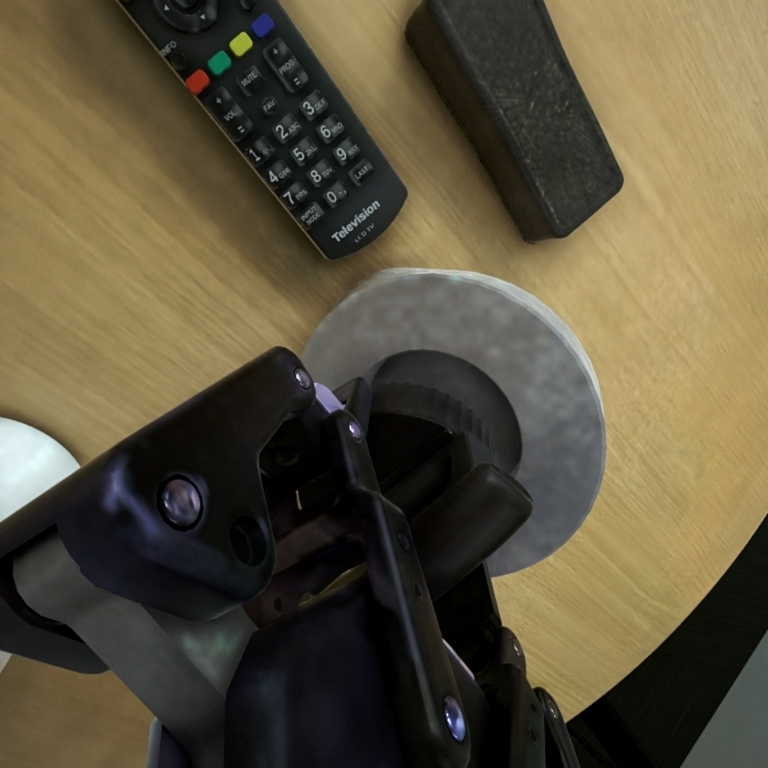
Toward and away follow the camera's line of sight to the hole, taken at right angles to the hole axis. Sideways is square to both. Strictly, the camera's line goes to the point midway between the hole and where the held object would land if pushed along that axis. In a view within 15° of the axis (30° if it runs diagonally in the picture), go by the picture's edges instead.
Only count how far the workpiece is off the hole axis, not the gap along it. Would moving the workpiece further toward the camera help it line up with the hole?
Yes
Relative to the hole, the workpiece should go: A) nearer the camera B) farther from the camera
A
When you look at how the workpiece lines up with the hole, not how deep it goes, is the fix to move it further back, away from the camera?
No
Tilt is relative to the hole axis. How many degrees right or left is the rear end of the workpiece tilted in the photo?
16° right.
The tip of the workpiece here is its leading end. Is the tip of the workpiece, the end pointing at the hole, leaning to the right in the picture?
No
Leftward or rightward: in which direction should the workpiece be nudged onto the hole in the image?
Rightward
